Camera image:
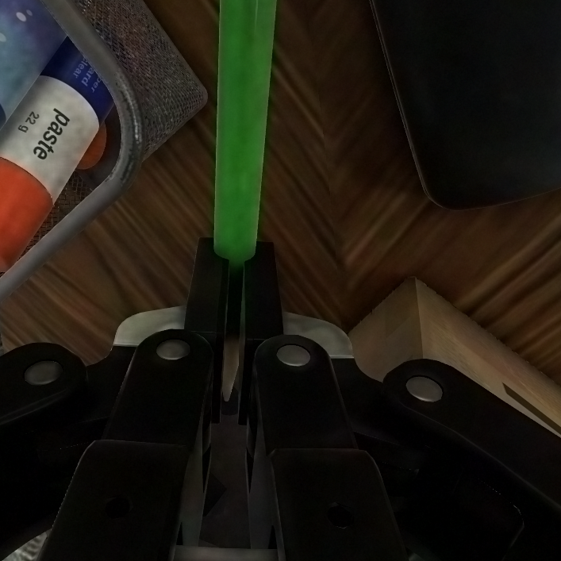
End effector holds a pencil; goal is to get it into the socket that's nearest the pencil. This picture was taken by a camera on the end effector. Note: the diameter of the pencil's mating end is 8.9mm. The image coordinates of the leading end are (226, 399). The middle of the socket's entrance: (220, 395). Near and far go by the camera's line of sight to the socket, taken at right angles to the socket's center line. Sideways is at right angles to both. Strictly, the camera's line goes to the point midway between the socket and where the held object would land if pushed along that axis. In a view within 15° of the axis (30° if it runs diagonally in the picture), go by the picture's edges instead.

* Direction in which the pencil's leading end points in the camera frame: [-0.04, 0.82, 0.57]
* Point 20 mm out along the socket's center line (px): (254, 343)
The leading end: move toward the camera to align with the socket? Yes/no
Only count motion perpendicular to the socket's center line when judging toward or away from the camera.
No
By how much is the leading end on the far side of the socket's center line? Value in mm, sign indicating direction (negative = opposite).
-3.6
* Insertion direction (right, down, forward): [-0.43, 0.73, 0.52]
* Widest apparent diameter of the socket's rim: 49 px
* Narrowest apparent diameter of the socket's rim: 31 px
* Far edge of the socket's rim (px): (229, 383)
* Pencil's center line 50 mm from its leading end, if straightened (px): (328, 246)
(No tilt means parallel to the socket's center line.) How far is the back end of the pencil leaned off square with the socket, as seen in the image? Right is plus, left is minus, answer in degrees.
-22°
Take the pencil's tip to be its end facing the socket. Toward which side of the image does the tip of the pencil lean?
Right
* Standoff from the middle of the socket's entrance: 2.9 mm
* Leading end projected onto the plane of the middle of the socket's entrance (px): (221, 406)
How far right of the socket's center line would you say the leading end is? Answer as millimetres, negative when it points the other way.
+1.8
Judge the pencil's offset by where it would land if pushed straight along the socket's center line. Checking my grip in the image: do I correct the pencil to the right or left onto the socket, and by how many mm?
Left, 1.8 mm
